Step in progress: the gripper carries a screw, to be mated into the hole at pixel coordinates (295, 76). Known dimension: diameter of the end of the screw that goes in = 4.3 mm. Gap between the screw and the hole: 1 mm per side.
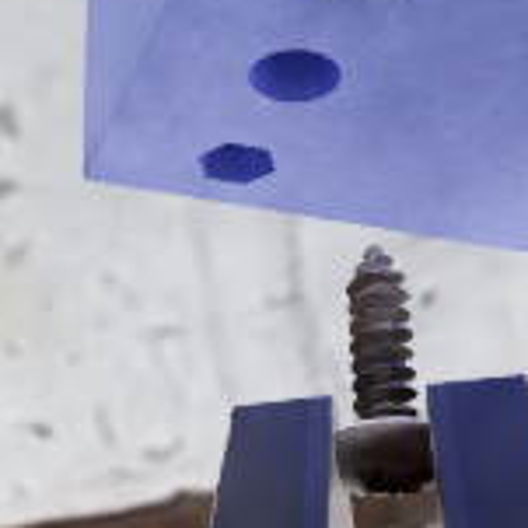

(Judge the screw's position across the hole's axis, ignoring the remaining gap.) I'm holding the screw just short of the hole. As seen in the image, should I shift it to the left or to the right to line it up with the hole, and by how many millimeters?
To the left, 4.8 mm

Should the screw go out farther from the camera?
No
